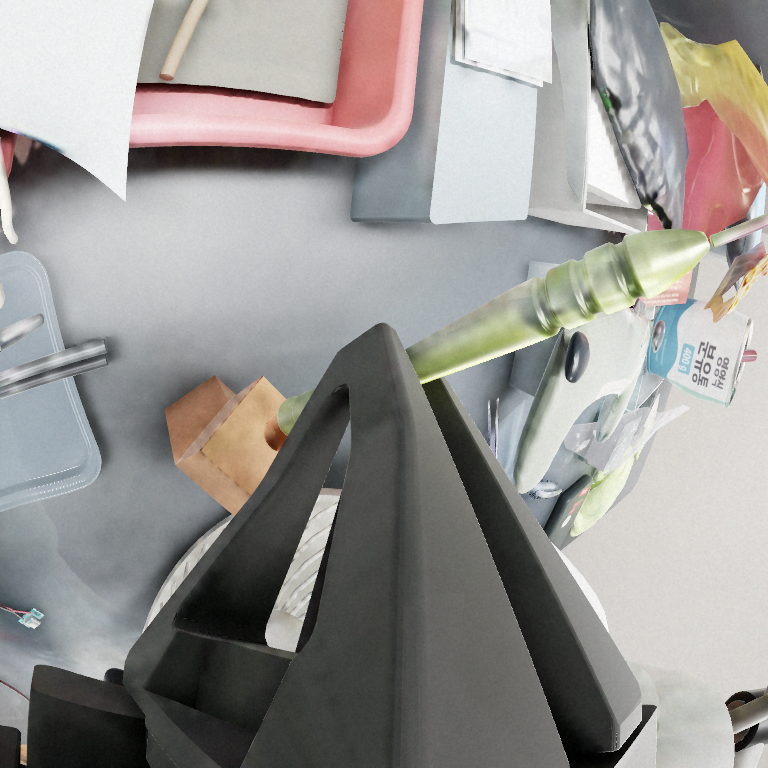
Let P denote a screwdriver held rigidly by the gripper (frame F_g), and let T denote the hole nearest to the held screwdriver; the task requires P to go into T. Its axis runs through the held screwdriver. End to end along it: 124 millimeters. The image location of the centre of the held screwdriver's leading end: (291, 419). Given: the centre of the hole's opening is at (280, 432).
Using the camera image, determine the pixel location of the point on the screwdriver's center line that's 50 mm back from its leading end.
(438, 354)
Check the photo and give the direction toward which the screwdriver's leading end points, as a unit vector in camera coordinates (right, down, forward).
[-0.69, 0.29, 0.66]
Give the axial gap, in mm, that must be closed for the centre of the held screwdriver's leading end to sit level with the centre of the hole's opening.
15.0 mm
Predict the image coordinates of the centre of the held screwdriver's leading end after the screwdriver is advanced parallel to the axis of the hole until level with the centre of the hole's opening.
(267, 430)
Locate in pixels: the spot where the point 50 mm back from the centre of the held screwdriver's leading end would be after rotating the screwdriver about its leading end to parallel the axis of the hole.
(435, 353)
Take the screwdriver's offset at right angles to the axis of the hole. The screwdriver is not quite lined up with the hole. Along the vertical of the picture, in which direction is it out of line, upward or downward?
Upward
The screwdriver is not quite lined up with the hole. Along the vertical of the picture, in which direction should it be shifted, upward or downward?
Downward
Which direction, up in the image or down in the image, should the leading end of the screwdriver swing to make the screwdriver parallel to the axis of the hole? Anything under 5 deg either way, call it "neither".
neither
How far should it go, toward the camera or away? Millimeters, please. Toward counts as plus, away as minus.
-4.0 mm
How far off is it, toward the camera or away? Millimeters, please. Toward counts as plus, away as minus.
+4.0 mm
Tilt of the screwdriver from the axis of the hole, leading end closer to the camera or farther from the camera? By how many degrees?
Closer, 1 deg
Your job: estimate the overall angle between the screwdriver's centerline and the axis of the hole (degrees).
1 deg
